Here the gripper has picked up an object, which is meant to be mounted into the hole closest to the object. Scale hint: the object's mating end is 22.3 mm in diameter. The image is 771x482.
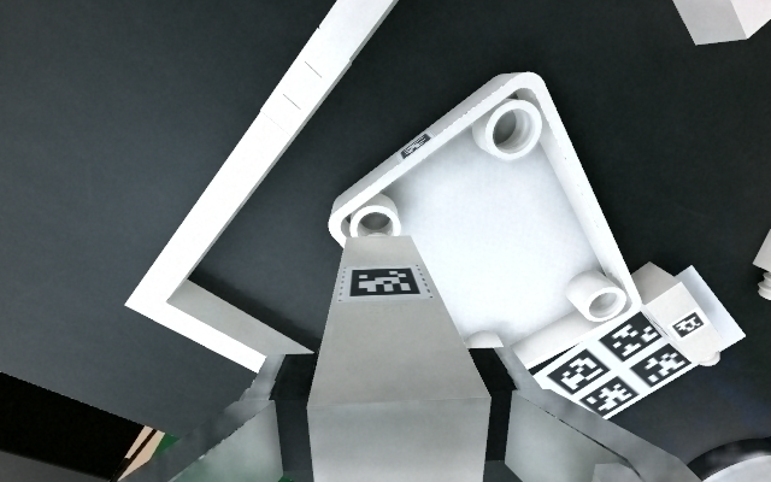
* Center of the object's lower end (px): [377, 249]
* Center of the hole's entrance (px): [375, 229]
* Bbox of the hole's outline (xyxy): [357, 212, 394, 246]
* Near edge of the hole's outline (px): [374, 212]
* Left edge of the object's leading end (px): [359, 251]
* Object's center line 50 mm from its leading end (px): [381, 287]
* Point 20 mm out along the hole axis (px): [376, 244]
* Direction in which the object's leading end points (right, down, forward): [-0.06, -0.28, 0.96]
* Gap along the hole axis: 30 mm
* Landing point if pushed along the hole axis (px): [375, 227]
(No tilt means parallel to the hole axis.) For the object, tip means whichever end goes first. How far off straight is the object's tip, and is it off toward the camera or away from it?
9.9°, away from the camera
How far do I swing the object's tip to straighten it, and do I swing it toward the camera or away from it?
9.9°, toward the camera
